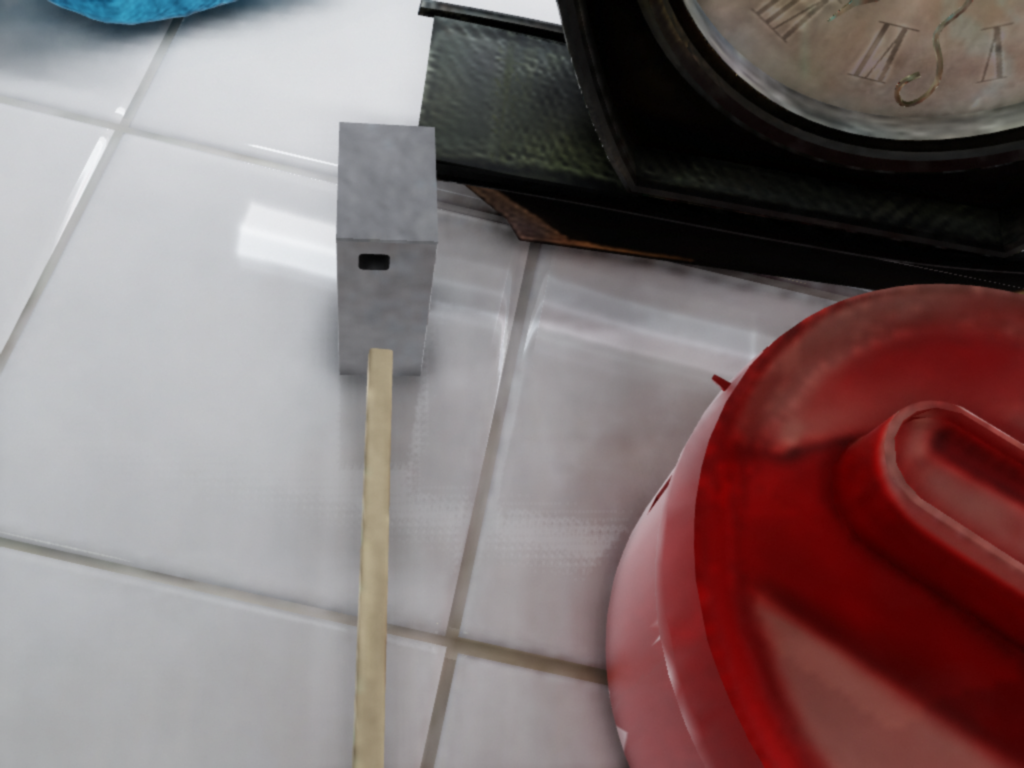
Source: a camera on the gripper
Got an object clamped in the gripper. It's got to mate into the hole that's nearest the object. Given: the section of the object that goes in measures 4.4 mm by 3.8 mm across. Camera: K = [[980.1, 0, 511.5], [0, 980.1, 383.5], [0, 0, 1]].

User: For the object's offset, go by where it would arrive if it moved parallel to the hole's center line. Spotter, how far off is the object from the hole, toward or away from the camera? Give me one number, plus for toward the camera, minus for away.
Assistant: -4.4 mm
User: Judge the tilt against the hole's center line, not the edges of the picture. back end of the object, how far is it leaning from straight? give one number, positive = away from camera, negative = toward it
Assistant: -2°
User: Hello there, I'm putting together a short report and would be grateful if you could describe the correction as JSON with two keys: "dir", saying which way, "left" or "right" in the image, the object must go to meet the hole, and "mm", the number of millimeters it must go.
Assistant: {"dir": "left", "mm": 1.3}
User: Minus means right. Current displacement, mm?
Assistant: -1.3 mm
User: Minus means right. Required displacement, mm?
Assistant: 1.3 mm
